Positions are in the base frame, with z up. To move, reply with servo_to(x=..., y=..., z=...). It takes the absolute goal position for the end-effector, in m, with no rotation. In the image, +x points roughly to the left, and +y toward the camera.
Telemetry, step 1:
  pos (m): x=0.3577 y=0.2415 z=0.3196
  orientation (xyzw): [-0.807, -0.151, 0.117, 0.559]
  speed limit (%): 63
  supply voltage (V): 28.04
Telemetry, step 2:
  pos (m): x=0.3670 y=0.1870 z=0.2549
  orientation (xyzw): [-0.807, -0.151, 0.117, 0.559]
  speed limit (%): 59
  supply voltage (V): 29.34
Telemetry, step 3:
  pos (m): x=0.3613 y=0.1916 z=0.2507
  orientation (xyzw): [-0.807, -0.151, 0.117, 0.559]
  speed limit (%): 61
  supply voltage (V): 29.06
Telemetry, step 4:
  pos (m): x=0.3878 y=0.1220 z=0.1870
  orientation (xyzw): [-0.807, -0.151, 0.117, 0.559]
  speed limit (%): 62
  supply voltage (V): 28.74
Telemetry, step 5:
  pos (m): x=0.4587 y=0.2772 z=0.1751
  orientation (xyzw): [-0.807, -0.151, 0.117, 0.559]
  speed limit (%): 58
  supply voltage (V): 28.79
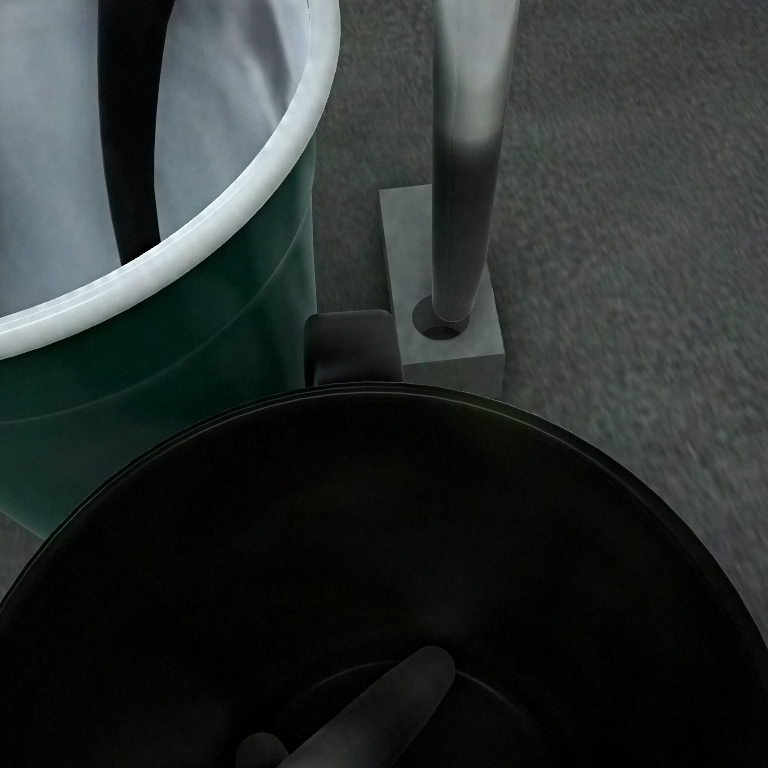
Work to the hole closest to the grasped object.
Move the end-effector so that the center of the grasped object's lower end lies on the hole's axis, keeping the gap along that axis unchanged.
servo_to(x=0.4614, y=0.2778, z=0.1751)

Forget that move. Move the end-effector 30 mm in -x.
servo_to(x=0.4287, y=0.2772, z=0.1751)

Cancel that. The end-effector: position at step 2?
x=0.3670 y=0.1870 z=0.2549
